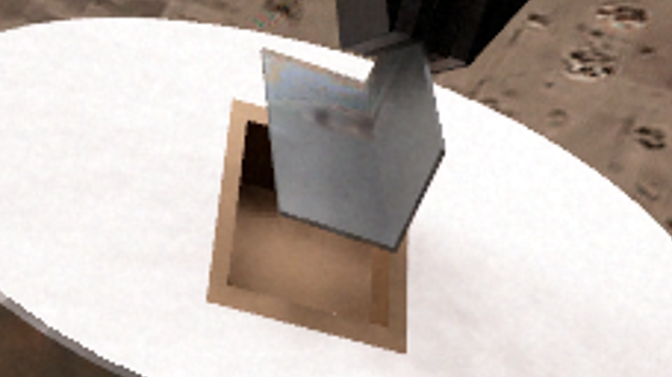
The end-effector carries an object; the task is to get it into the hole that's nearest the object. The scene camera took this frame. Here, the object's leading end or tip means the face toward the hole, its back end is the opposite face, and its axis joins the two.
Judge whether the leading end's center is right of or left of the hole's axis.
left
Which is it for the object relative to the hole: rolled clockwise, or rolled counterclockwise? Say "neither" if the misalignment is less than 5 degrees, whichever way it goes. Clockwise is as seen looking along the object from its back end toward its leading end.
counterclockwise
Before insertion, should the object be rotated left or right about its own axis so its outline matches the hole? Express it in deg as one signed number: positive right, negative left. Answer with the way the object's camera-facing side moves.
-7
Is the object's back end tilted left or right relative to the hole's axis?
right
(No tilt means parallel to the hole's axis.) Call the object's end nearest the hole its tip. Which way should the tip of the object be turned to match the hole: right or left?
Right
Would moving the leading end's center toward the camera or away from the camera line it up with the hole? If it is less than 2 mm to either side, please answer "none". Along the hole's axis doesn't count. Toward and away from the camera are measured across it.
none
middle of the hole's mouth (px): [314, 218]
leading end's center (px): [325, 148]
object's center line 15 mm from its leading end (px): [367, 60]
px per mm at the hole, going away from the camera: 3.1
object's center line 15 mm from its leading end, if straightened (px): [355, 54]
